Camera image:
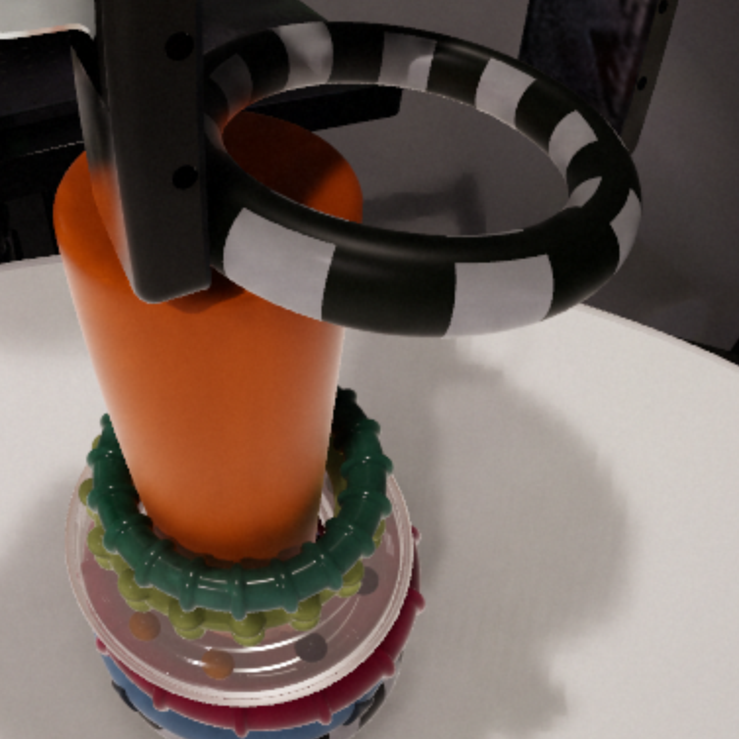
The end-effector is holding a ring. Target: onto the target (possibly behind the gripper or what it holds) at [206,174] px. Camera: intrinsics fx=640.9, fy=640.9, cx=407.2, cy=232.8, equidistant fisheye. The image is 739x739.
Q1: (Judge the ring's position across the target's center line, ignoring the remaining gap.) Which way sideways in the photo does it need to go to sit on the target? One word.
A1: left
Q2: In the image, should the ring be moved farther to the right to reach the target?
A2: No
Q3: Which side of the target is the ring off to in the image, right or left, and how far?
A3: Right, 23.4 mm
